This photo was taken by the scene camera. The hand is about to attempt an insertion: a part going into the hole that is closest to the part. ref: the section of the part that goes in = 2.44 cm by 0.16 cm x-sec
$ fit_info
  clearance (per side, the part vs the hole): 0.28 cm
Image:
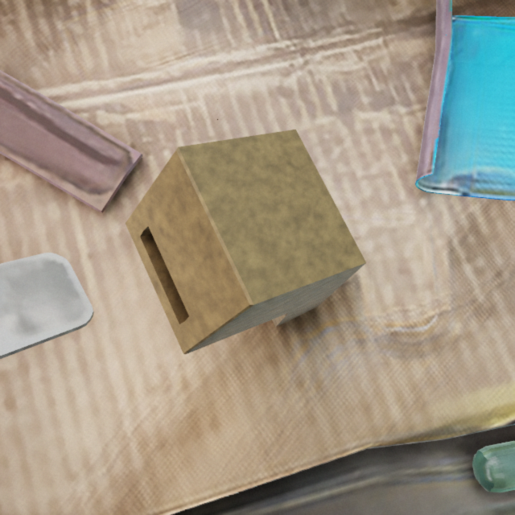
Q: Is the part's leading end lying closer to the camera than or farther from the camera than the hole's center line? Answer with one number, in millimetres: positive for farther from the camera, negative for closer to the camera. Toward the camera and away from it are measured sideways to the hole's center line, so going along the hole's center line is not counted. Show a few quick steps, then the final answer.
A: Leading end at [81, 285], hole at [163, 275]
Gap along the axis ≈ 27.8 mm
Pushed straight in, it lands at [174, 258]
Its miss has a component of 15.0 px closer to the camera
Scale that way ≈ 1.71 px/mm
Offset = 15.0 / 1.71 = 8.8 mm
Answer: -8.8
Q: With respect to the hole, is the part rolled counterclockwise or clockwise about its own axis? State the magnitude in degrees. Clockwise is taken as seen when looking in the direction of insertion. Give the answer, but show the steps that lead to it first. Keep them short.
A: Across its leading end, its midline runs from [66, 255] to [96, 315]
Matched to the hole, that would run from [67, 251] to [95, 319]
So it's rolled about 13° counterclockwise
Answer: Counterclockwise, 13 deg
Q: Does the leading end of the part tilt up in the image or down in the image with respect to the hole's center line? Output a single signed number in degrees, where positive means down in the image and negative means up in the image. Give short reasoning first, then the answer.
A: Leading end at [81, 285]
10 mm back along its center line: [41, 297]
If it were straight, that would be at [42, 296]
The difference has a component of 1.0 px down in the image
At about 4.14 px/mm, that's 1.0 / 4.14 = 0.2 mm
Its tail end leans asin(0.2 / 10) = 1° that way, so its leading end points up in the image
Answer: -1
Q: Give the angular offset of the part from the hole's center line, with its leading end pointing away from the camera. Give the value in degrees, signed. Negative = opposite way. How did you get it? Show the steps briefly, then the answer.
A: If it were straight, the part would be seen about 69° from end-on
It's seen about 74° from end-on
Its tail end leans 74 - 69 = 5° farther from the camera, so its leading end points closer to the camera
Answer: -5
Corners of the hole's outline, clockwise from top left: [147, 225], [189, 317], [179, 325], [139, 235]
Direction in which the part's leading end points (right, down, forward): [0.80, -0.27, 0.54]
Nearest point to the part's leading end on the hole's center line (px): [73, 302]
